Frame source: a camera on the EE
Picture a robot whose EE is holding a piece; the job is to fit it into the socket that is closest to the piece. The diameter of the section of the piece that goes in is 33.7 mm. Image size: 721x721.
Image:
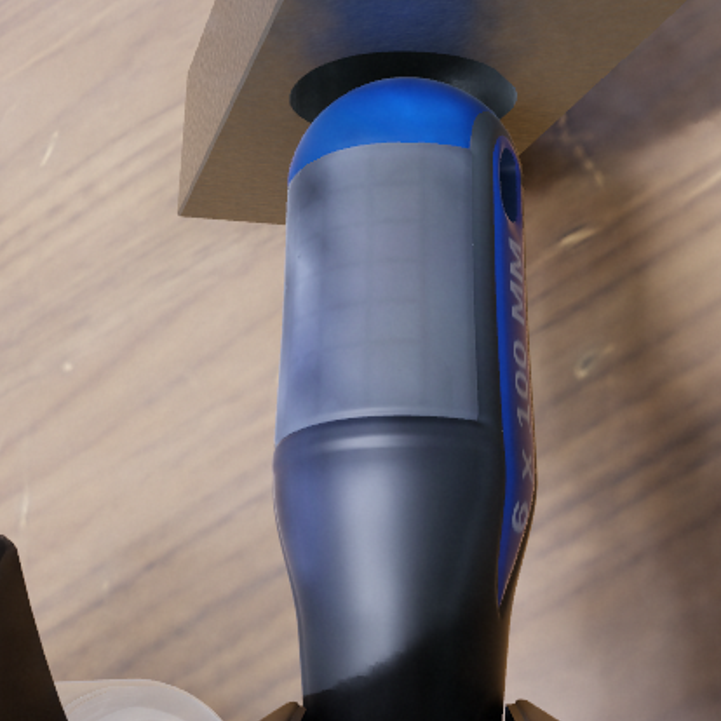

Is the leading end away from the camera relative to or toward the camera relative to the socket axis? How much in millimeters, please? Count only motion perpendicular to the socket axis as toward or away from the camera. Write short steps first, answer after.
Leading end at (405, 96), socket at (403, 100)
Gap along the axis ≈ 0.6 mm
Pushed straight in, it lands at (405, 93)
Its miss has a component of 7.5 px toward the camera
Scale that way ≈ 2.66 px/mm
Offset = 7.5 / 2.66 = 2.8 mm
Answer: toward, 2.8 mm

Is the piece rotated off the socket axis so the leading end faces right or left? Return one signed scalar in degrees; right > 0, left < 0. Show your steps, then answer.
Leading end at (405, 96)
50 mm back along its center line: (406, 431)
If it were straight, that would be at (408, 438)
The difference has a component of 2.2 px left
At about 7.58 px/mm, that's 2.2 / 7.58 = 0.3 mm
Its rear end leans asin(0.3 / 50) = 0° that way
Answer: 0

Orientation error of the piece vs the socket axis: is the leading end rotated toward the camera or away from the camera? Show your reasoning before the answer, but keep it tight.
If it were straight, the piece would be seen about 66° from end-on
It's seen about 61° from end-on
Its rear end leans 66 - 61 = 5° toward the camera, so its leading end points away from the camera
Answer: away

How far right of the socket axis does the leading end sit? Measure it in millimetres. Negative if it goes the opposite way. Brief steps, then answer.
Leading end at (405, 96), socket at (403, 100)
Gap along the axis ≈ 0.6 mm
Pushed straight in, it lands at (405, 93)
Its miss has a component of 1.9 px right
Scale that way ≈ 6.57 px/mm
Offset = 1.9 / 6.57 = 0.3 mm
Answer: +0.3

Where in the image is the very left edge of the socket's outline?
(289, 101)

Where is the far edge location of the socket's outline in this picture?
(404, 142)

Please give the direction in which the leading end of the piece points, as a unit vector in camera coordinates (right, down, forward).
[-0.03, -0.86, 0.51]
